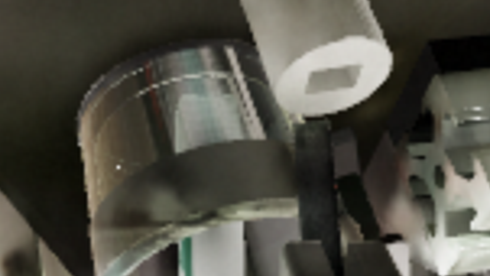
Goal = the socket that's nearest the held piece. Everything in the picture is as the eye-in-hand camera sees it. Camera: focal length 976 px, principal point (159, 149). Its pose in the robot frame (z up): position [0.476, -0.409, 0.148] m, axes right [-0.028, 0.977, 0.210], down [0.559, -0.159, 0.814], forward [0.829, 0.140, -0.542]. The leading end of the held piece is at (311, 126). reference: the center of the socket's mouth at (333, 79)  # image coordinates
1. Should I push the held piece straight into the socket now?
Not yet. Tilt the held piece's tail end 12° right and 7° to the far side, pivoting on its leading end. Roll it 13° clockwise, as seen from its tail end. Shift the held piece 7.4 mm right and 2.3 mm to the near side. Then push it straight in.

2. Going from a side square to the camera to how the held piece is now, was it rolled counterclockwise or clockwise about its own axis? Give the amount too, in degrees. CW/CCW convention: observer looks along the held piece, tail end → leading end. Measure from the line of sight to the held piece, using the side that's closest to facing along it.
Can't tell exactly from this view: probably between 23° clockwise and 14° counterclockwise. A closer look or another angle would help.

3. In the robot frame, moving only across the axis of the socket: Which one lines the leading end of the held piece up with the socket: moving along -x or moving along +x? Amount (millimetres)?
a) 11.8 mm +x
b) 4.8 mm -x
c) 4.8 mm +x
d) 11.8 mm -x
b

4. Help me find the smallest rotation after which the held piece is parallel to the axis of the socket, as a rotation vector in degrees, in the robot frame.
[-14, 2, 0]

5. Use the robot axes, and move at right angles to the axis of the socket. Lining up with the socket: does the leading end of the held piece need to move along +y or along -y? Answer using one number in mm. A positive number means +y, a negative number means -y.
6.1

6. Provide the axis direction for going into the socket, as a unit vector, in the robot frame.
[0.00, 0.00, -1.00]
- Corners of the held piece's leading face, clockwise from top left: (292, 121), (329, 118), (330, 130), (294, 134)
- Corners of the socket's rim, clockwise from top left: (310, 71), (363, 62), (355, 87), (304, 95)
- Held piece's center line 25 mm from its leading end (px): (320, 232)
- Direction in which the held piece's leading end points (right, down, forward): [0.03, -0.81, 0.58]
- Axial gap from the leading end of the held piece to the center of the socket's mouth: 7.2 mm
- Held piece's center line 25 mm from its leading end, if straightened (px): (350, 232)
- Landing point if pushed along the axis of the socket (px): (301, 98)
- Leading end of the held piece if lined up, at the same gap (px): (344, 107)
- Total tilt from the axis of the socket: 14°
